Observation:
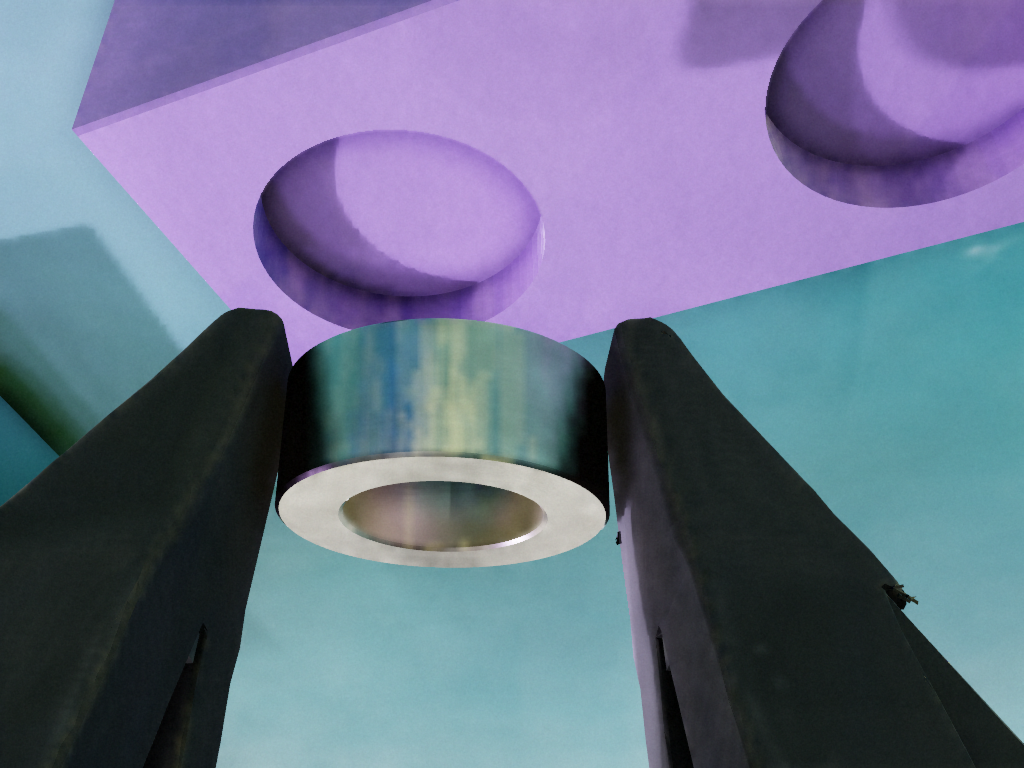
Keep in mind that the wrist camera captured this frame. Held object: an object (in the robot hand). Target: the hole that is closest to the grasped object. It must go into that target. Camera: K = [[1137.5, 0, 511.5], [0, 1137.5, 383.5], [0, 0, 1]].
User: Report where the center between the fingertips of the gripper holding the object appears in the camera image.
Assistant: (446, 398)

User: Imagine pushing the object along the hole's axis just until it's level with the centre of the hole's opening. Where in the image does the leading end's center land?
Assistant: (452, 155)

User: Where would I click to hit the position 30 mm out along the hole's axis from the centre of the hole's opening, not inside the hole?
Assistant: (386, 491)

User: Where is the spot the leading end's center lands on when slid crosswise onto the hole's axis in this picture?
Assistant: (387, 476)

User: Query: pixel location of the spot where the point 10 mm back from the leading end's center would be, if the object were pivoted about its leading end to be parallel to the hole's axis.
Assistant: (445, 501)

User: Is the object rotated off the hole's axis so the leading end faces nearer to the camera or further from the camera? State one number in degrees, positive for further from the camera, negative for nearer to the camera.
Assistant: -12

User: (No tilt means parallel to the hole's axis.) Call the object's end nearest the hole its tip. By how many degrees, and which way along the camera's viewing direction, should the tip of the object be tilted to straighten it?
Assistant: 12° away from the camera

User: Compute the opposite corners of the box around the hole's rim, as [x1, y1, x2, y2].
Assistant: [253, 130, 544, 337]

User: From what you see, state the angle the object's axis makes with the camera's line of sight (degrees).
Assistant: 64

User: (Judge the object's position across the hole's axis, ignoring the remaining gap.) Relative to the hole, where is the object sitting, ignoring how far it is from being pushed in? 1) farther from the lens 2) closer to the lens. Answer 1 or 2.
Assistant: 2

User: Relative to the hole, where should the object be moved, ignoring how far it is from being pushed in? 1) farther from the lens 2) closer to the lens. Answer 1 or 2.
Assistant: 1

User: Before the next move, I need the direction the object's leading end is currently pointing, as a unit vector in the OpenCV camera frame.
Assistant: [0.01, -0.90, 0.44]

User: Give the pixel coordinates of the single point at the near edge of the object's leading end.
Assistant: (454, 316)

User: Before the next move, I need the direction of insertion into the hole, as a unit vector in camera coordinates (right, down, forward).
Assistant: [-0.02, -0.79, 0.61]

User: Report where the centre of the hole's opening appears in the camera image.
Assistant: (400, 244)
